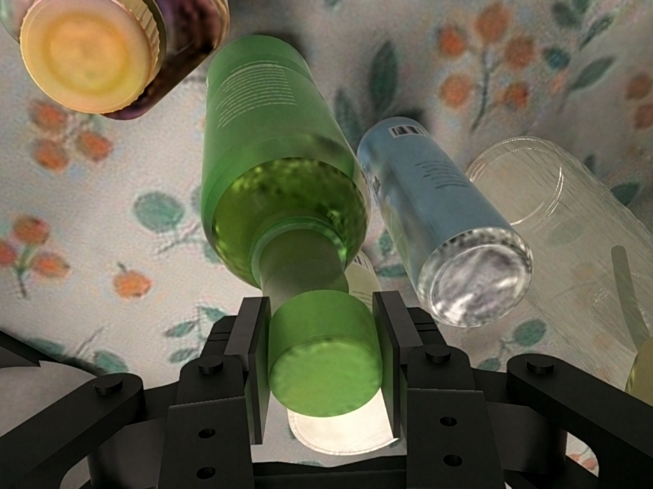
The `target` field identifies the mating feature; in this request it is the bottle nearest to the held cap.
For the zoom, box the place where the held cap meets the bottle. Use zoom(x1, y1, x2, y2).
zoom(230, 210, 430, 410)
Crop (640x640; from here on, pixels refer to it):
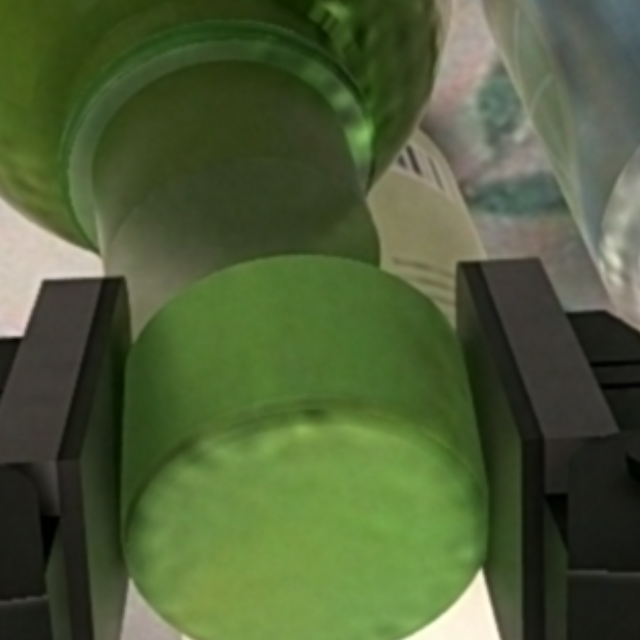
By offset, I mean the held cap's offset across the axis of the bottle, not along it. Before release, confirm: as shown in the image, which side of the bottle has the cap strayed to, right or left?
Right
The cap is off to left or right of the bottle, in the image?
Right
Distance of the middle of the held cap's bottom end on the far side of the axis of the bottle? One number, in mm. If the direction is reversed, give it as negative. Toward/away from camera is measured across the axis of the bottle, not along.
-1.6
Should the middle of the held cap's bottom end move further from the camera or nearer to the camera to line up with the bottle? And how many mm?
Further, 1.6 mm
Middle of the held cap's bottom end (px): (294, 389)
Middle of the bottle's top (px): (244, 272)
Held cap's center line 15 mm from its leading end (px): (306, 519)
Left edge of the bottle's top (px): (106, 304)
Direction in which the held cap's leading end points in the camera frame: [-0.07, -0.55, 0.83]
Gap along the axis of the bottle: 19.1 mm
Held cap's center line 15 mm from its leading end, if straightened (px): (325, 515)
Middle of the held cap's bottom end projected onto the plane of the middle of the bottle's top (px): (262, 254)
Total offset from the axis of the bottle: 2.6 mm
